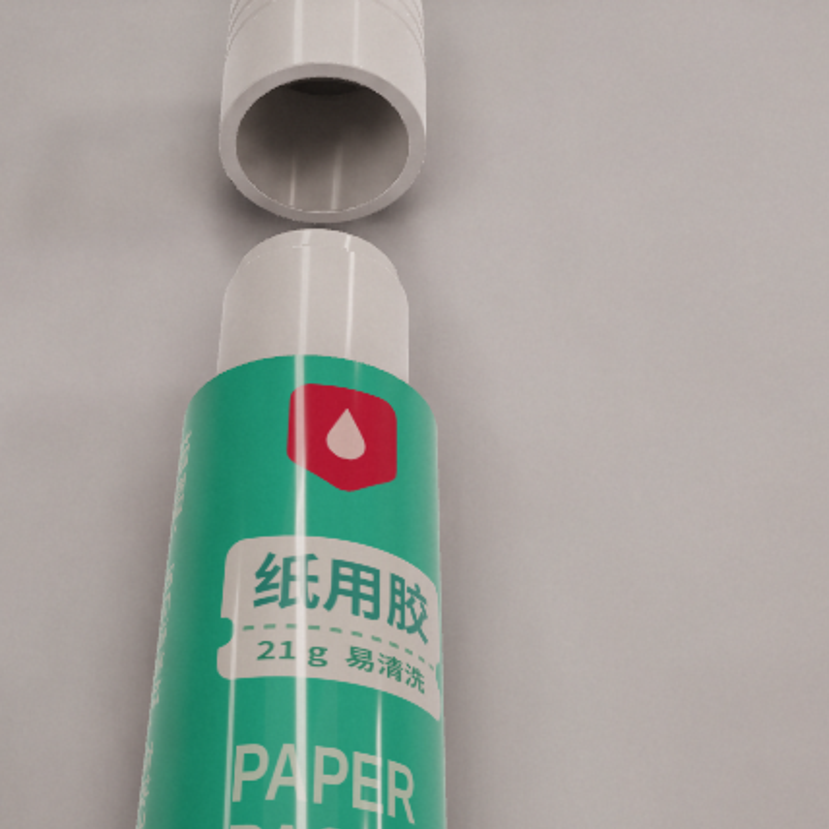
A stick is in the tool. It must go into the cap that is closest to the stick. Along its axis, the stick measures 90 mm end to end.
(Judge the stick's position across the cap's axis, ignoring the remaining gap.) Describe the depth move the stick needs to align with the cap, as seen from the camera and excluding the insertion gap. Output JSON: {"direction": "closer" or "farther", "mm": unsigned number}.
{"direction": "farther", "mm": 3.2}
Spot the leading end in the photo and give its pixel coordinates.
(316, 286)
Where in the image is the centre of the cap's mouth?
(321, 148)
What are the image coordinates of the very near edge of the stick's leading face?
(318, 227)
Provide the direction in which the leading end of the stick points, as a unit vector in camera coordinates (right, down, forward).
[0.05, -0.83, 0.55]
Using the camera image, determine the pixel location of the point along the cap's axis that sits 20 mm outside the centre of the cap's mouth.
(318, 271)
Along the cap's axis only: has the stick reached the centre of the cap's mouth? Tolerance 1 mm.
No
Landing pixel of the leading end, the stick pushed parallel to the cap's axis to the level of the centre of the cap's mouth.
(321, 127)
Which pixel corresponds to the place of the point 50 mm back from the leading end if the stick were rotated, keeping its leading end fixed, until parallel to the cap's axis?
(302, 729)
